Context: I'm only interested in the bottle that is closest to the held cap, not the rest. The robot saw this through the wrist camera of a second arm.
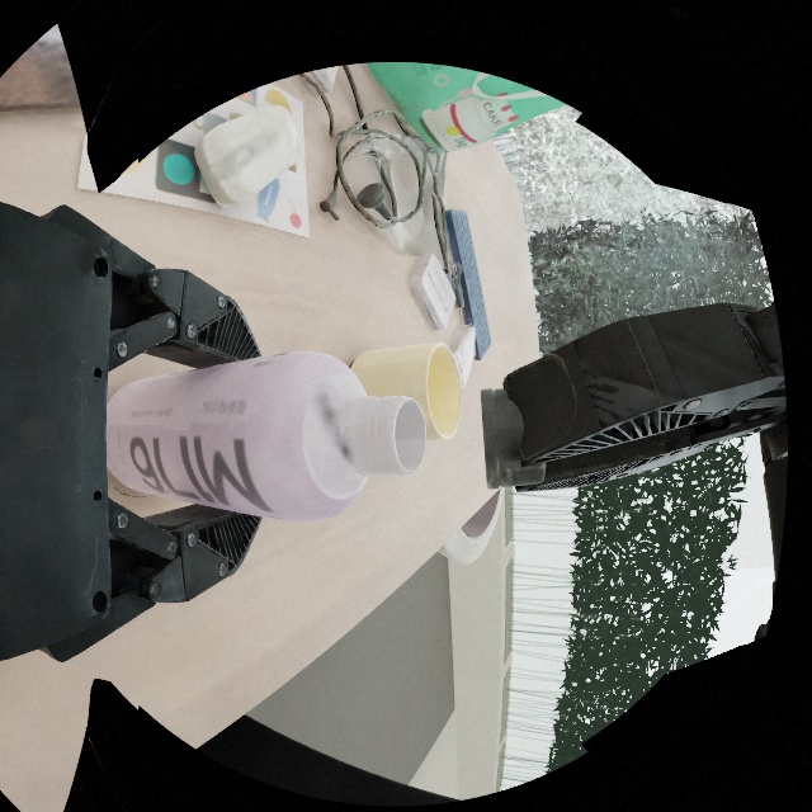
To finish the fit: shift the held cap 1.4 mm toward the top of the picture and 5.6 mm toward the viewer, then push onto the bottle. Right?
No. Swing the held cap's rear end 3 degrees toward the bottom of the picture and 15 degrees toward the viewer, pivoting on its leading end. Then make that move, and slide it straight on.
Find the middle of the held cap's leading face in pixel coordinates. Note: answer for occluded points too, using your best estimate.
[484, 439]
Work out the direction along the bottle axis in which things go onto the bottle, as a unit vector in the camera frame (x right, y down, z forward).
[-0.89, 0.04, 0.45]
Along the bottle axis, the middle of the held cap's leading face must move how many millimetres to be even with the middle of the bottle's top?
22.1 mm
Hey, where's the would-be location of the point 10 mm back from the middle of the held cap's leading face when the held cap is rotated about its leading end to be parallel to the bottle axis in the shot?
[516, 438]
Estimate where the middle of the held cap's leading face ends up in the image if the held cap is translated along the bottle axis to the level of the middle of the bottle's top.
[418, 440]
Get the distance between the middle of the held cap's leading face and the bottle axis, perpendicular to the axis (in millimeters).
5.8
